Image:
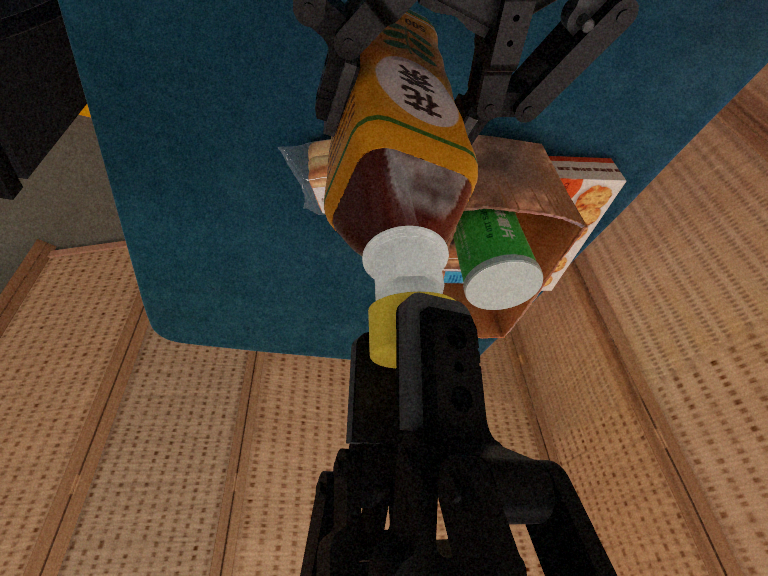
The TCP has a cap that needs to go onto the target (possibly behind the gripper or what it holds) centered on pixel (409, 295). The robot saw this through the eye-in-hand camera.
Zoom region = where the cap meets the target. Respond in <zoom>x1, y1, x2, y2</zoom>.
<zoom>340, 240, 480, 380</zoom>
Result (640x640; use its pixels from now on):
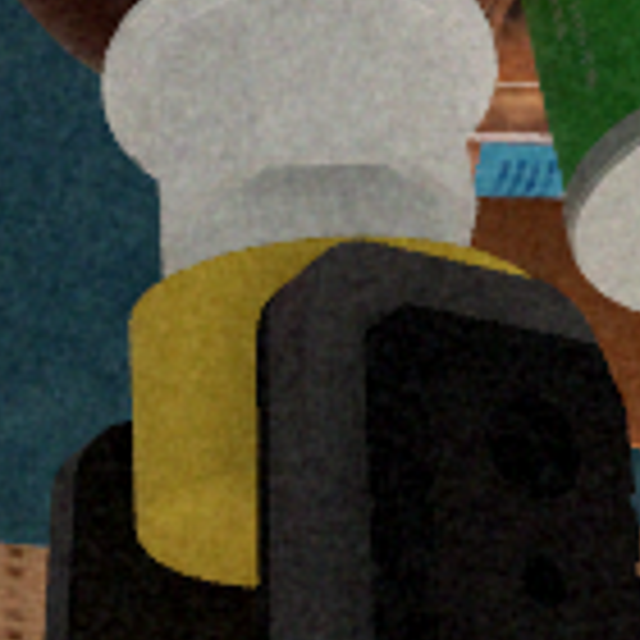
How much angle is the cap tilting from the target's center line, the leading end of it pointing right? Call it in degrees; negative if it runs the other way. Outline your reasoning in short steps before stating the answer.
Leading end at (334, 317)
10 mm back along its center line: (342, 444)
If it were straight, that would be at (347, 431)
The difference has a component of 6.7 px left
At about 13.76 px/mm, that's 6.7 / 13.76 = 0.5 mm
Its tail end leans asin(0.5 / 10) = 3° that way, so its leading end points right
Answer: +3
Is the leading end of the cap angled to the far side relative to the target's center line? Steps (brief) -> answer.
If it were straight, the cap would be seen about 56° from end-on
It's seen about 69° from end-on
Its tail end leans 69 - 56 = 13° to the far side, so its leading end points to the near side
Answer: no
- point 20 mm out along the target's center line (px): (343, 476)
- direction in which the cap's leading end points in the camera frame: [-0.03, -0.91, 0.42]
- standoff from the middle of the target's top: 6.3 mm
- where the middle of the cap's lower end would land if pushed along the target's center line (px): (326, 250)
